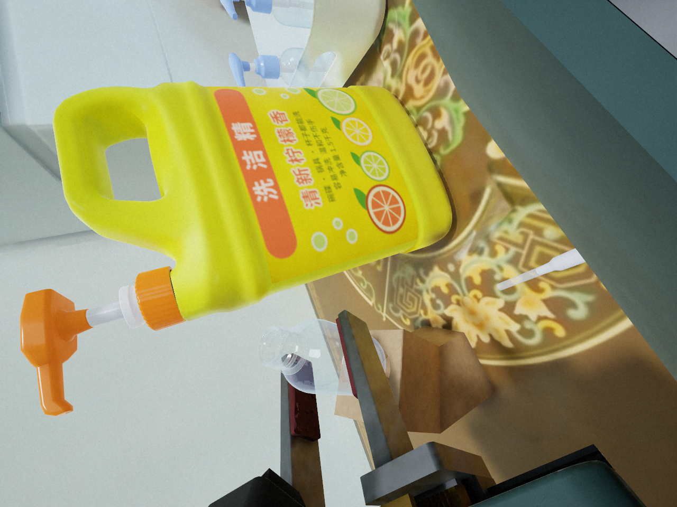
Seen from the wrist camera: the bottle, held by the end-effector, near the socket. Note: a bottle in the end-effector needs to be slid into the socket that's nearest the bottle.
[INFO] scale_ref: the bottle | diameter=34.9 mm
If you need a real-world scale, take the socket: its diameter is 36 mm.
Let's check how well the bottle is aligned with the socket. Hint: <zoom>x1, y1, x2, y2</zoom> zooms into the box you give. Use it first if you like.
<zoom>190, 180, 490, 480</zoom>
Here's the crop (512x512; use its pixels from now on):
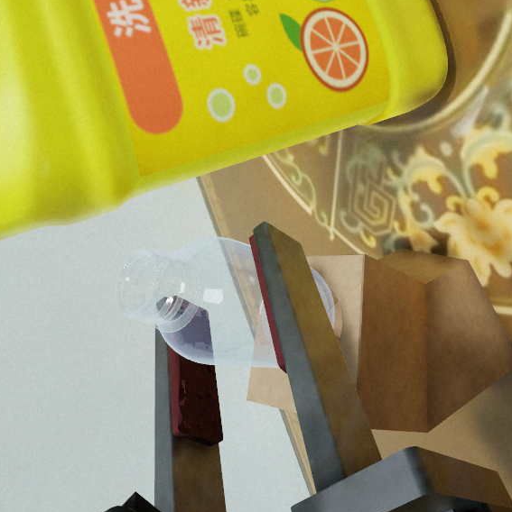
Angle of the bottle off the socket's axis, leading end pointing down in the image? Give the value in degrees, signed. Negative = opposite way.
-3
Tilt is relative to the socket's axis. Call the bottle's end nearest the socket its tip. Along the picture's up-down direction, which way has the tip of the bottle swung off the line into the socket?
Upward
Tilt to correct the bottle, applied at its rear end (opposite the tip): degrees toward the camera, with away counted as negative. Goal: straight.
-6°
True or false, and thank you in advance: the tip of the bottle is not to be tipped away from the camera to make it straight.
True
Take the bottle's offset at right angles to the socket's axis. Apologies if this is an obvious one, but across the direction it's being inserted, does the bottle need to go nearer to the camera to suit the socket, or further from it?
further
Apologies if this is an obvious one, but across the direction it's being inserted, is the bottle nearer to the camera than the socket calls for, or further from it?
nearer
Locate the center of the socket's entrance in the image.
(305, 322)
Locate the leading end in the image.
(295, 313)
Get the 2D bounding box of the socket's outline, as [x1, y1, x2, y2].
[272, 277, 342, 370]
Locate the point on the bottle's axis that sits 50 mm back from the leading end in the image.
(199, 294)
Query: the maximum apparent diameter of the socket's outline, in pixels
93 px
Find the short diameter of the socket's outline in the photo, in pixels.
69 px
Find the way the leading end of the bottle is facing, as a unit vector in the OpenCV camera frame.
[0.61, 0.39, 0.69]
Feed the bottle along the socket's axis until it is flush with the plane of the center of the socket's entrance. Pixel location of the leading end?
(336, 326)
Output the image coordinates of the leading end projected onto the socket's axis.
(263, 310)
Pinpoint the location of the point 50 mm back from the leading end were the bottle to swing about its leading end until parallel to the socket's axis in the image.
(190, 282)
